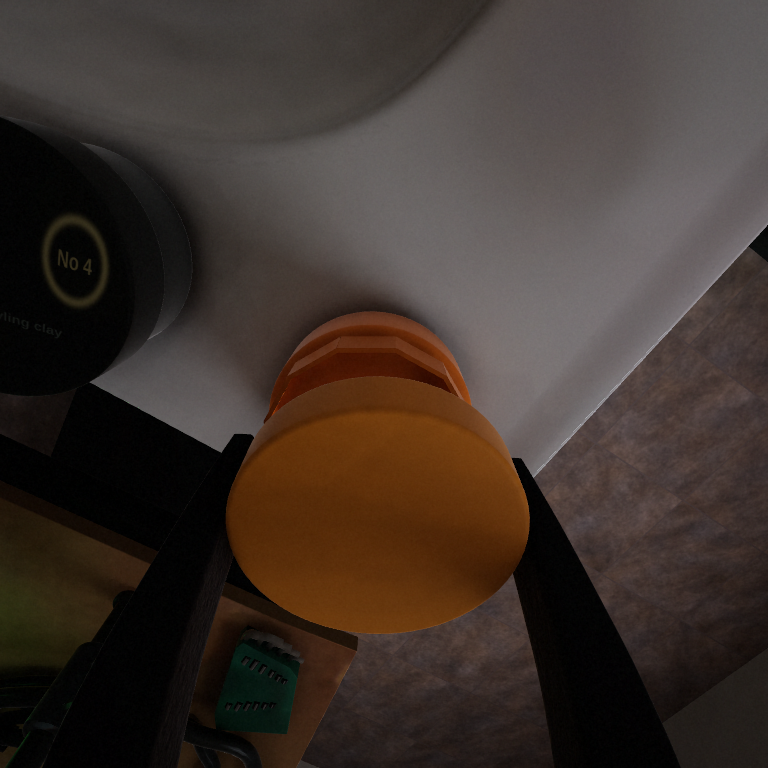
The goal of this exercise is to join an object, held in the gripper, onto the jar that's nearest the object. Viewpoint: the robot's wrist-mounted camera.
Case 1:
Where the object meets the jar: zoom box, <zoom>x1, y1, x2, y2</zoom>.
<zoom>140, 230, 540, 630</zoom>
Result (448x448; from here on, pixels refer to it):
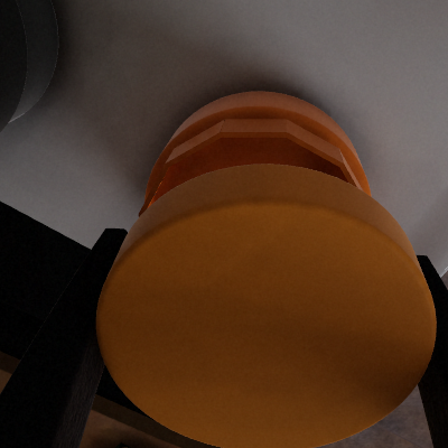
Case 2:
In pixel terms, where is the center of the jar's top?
x=255, y=242
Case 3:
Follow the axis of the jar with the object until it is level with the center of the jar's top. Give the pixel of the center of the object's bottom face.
x=269, y=251
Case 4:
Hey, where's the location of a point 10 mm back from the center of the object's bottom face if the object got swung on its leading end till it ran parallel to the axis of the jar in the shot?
x=265, y=323
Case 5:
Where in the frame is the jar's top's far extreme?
x=248, y=337
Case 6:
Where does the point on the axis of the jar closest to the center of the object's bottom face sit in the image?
x=250, y=286
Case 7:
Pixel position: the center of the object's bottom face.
x=267, y=296
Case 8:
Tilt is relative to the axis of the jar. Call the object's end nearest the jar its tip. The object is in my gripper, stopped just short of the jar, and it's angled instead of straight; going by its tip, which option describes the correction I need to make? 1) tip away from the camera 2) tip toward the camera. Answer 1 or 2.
1
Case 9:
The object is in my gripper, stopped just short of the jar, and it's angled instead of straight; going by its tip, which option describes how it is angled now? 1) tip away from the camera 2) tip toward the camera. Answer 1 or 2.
2
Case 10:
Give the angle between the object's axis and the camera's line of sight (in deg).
41 degrees
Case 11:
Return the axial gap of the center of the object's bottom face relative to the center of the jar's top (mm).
21 mm
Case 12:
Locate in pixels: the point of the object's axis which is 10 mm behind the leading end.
x=266, y=326
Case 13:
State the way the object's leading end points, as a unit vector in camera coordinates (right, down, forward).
[0.01, -0.46, 0.89]
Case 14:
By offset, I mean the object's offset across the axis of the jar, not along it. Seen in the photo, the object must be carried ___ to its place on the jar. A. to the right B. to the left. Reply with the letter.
B
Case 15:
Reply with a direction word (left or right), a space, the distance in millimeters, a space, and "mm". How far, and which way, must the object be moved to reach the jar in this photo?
left 4 mm
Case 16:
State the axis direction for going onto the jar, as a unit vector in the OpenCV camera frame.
[0.02, -0.37, 0.93]
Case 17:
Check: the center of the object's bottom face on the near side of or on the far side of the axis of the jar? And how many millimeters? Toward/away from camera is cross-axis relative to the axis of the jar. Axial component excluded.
Far side, 3 mm
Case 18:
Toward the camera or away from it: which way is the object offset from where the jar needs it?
Away
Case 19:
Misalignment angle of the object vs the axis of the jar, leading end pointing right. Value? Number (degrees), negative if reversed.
-1
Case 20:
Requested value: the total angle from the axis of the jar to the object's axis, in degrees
5 degrees
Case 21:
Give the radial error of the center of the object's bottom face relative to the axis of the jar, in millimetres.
5 mm
